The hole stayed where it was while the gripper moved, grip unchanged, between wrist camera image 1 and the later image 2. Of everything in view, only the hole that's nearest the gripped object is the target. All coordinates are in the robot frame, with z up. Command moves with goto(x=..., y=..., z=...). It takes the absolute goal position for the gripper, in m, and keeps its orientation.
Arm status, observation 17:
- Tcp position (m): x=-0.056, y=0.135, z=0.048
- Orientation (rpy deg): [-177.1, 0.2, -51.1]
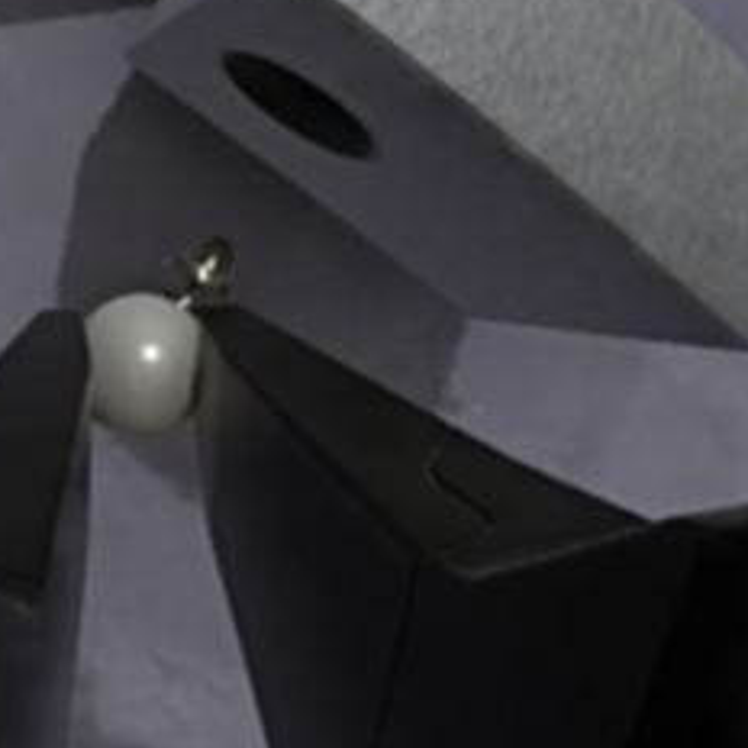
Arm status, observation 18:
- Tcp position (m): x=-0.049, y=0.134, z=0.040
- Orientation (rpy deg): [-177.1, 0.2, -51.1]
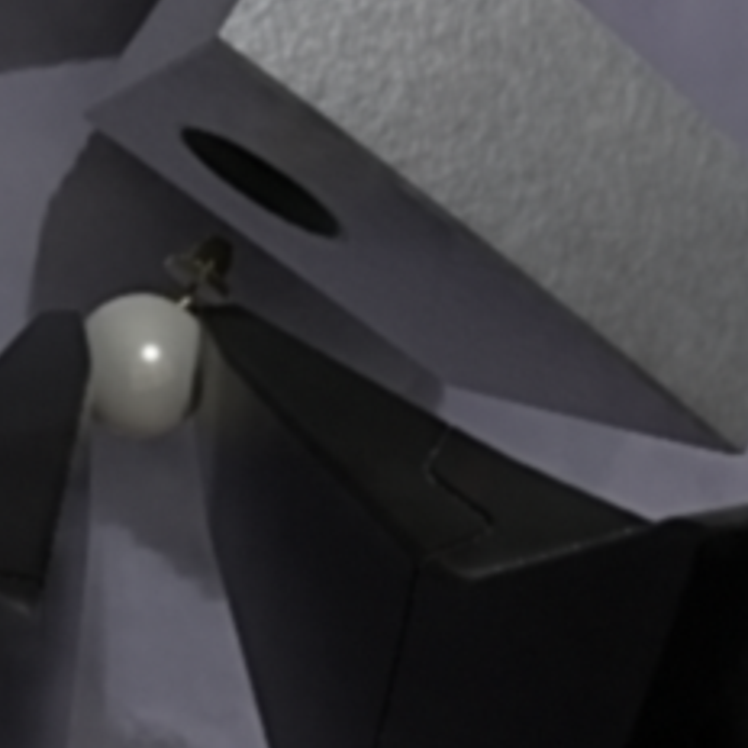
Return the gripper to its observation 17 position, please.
goto(x=-0.056, y=0.135, z=0.048)

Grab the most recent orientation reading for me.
[-177.1, 0.2, -51.1]
